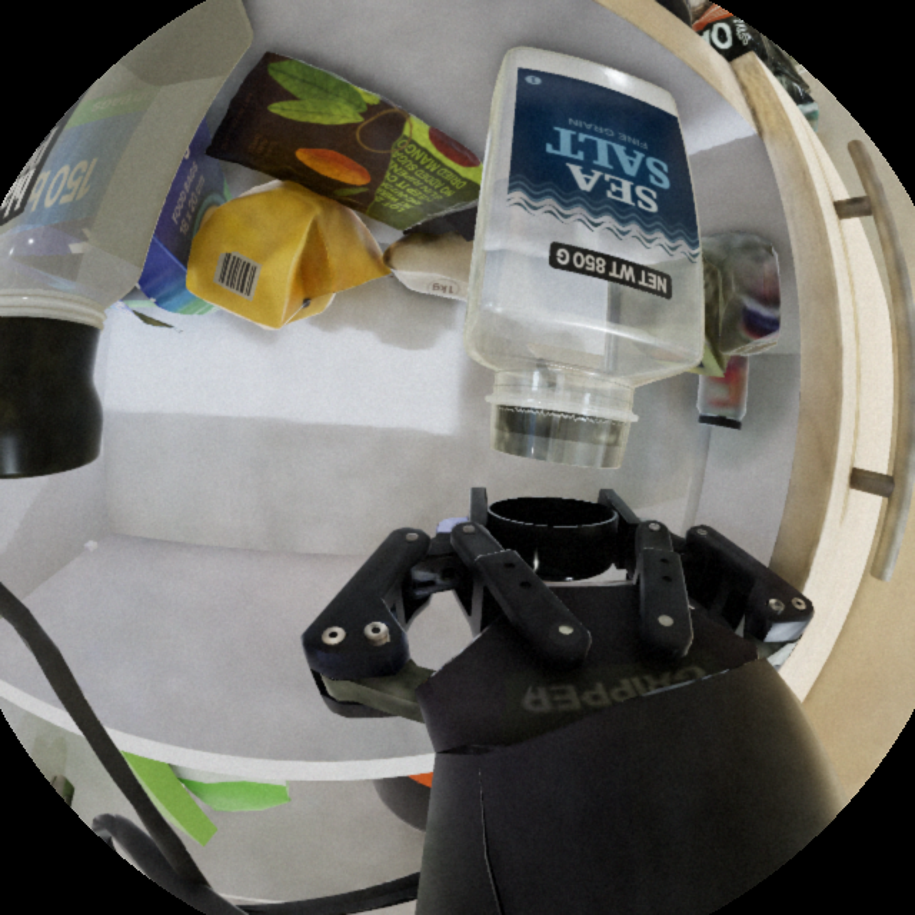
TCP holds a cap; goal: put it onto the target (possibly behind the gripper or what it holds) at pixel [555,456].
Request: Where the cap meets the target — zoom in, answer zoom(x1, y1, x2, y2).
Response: zoom(470, 360, 720, 610)
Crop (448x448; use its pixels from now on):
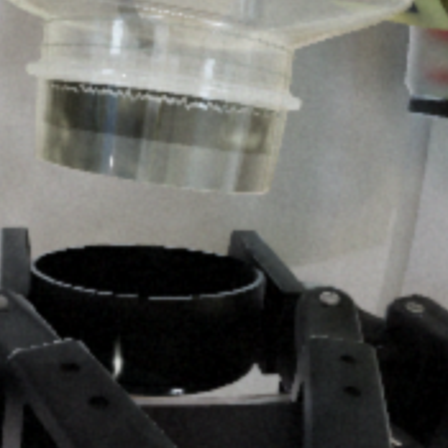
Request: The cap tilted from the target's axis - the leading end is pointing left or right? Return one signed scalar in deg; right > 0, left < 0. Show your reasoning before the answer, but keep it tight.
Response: Leading end at (146, 266)
20 mm back along its center line: (140, 349)
If it were straight, that would be at (131, 348)
The difference has a component of 9.0 px right
At about 4.22 px/mm, that's 9.0 / 4.22 = 2.1 mm
Its back end leans asin(2.1 / 20) = 6° that way, so its leading end points left
Final answer: -6
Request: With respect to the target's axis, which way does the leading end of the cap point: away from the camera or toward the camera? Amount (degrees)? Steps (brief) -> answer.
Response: Leading end at (146, 266)
20 mm back along its center line: (140, 349)
If it were straight, that would be at (131, 348)
The difference has a component of 0.5 px toward the camera
At about 1.51 px/mm, that's 0.5 / 1.51 = 0.3 mm
Its back end leans asin(0.3 / 20) = 1° that way, so its leading end points away from the camera
Final answer: Away, 1 degree
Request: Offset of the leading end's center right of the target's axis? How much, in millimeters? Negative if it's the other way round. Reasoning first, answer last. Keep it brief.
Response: Leading end at (146, 266), target at (152, 171)
Gap along the axis ≈ 22.8 mm
Pushed straight on, it lands at (162, 167)
Its miss has a component of 9.5 px right
Scale that way ≈ 4.66 px/mm
Offset = 9.5 / 4.66 = 2.0 mm
Final answer: 2.0
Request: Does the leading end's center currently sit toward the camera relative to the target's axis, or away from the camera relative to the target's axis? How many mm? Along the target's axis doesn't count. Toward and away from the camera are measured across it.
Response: Hard to tell from this view: somewhere between 2.0 mm toward and 22.0 mm away. A closer look or another angle would help.
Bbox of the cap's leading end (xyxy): [27, 244, 265, 299]
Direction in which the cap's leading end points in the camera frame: [0.02, -1.00, -0.08]
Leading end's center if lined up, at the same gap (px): (135, 279)
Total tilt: 6 degrees
